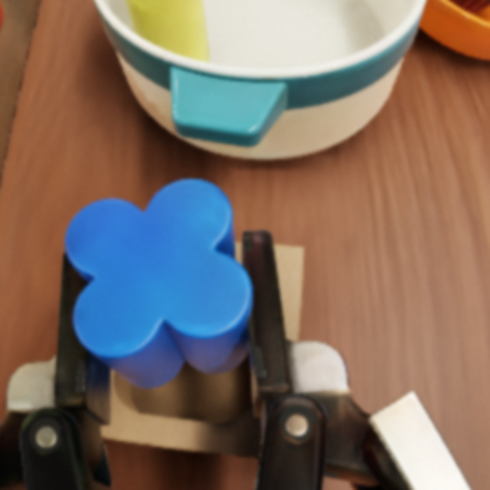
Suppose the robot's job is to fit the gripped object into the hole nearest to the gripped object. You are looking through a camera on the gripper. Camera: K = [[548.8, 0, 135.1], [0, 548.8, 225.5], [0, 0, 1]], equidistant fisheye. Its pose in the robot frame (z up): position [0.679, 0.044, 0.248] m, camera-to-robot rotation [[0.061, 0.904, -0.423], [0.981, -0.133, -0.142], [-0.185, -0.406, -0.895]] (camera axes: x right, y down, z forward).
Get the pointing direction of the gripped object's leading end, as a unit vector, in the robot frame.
[0.02, 0.00, -1.00]
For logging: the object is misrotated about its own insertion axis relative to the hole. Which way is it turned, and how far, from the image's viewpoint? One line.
counterclockwise 19 degrees
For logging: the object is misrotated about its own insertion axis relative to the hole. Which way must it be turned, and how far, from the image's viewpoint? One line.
clockwise 19 degrees
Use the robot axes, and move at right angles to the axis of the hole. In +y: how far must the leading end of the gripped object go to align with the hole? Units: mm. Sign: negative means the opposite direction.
2.0
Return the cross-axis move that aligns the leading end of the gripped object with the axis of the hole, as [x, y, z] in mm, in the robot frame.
[8.3, 2.0, 0.0]
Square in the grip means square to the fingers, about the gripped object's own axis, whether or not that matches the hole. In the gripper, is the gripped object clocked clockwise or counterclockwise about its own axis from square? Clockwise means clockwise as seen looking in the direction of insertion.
Counterclockwise
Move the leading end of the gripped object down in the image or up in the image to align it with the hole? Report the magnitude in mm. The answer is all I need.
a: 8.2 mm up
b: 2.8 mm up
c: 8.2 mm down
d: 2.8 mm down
c
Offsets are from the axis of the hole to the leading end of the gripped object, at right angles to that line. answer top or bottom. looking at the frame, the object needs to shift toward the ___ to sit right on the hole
bottom
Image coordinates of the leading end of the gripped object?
[177, 317]
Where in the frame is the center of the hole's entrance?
[188, 350]
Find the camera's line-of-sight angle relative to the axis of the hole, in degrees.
12°
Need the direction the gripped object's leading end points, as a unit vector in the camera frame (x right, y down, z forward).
[0.19, 0.42, 0.89]
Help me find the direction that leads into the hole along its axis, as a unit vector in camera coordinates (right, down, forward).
[0.18, 0.41, 0.90]
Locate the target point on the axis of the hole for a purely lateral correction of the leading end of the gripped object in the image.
[187, 347]
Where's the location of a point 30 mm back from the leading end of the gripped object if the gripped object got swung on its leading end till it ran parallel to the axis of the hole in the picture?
[161, 282]
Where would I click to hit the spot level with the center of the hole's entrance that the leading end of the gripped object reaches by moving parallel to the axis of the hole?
[179, 321]
